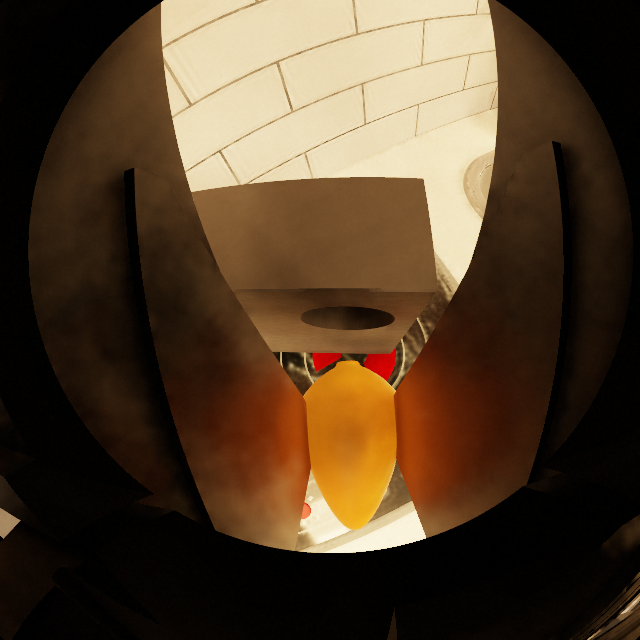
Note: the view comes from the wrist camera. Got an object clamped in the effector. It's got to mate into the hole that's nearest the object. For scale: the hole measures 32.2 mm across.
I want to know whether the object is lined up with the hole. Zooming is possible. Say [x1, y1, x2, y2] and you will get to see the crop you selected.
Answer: [160, 250, 510, 600]
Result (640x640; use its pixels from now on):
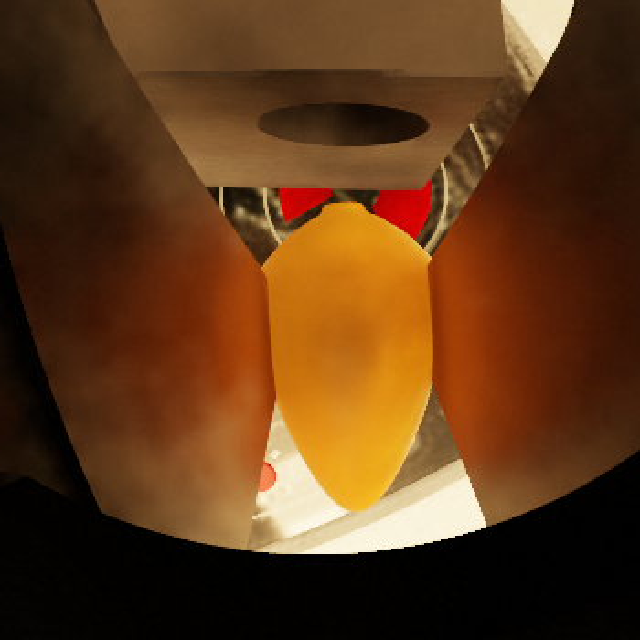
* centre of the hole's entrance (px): (342, 127)
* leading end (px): (342, 203)
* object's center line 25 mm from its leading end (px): (351, 343)
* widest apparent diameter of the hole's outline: 174 px
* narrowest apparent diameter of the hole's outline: 43 px
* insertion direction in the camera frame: [0.04, -0.97, 0.24]
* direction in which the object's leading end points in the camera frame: [-0.05, -0.97, 0.25]
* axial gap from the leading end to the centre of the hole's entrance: 14 mm
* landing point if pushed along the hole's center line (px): (344, 125)

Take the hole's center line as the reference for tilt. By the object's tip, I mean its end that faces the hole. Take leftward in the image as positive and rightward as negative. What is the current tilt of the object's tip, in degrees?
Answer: 5°
